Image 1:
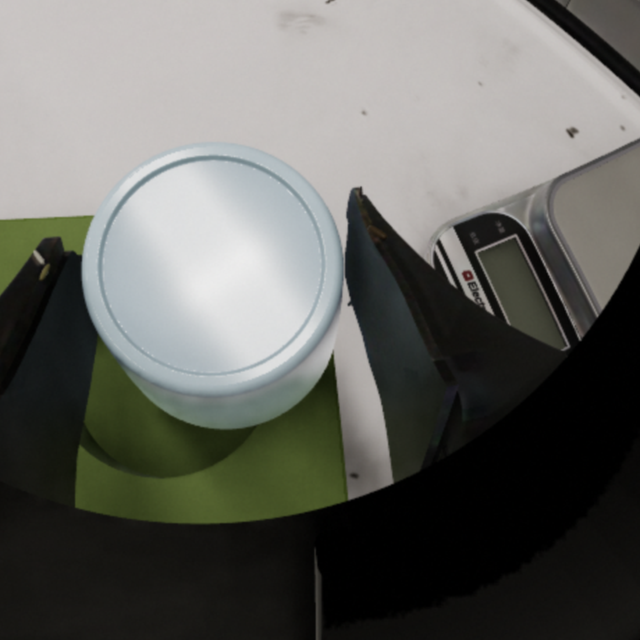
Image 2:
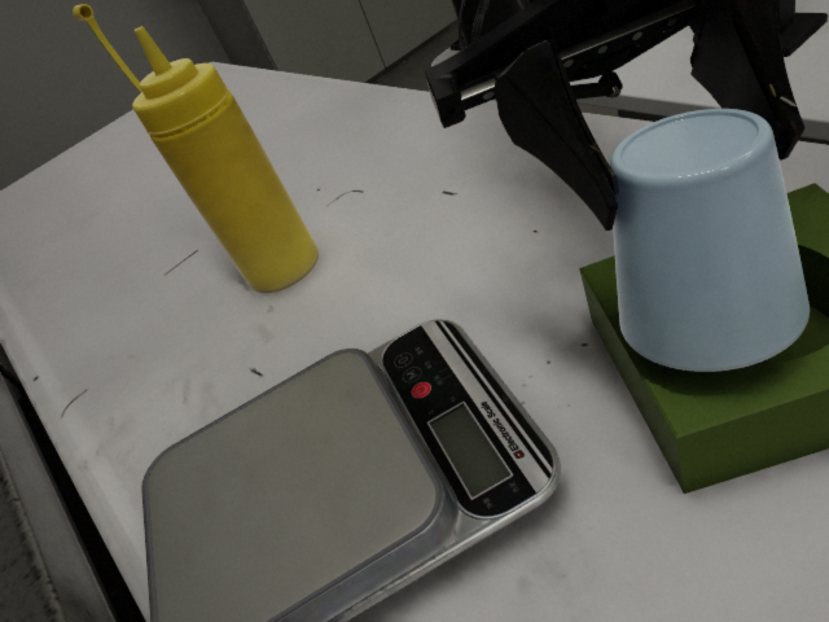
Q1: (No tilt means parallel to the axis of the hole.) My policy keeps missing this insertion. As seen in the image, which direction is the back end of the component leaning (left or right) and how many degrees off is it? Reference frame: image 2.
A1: Left, 2.6 degrees
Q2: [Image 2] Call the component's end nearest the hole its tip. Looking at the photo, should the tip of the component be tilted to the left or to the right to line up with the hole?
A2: To the left.
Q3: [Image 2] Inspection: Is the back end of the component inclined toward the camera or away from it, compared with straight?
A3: The back end is inclined 6.4° away from the camera.
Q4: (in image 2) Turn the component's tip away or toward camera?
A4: away
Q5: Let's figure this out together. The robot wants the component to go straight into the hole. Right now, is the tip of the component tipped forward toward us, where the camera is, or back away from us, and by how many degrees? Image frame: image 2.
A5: Forward toward us, 6.4 degrees.
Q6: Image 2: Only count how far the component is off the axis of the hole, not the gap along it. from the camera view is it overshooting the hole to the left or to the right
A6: to the left
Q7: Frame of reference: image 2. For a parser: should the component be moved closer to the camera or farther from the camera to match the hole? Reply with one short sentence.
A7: It should be moved farther from the camera.
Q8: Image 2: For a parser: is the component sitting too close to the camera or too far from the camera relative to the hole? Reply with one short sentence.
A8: It is too close to the camera.
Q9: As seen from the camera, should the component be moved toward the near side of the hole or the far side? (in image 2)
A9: far
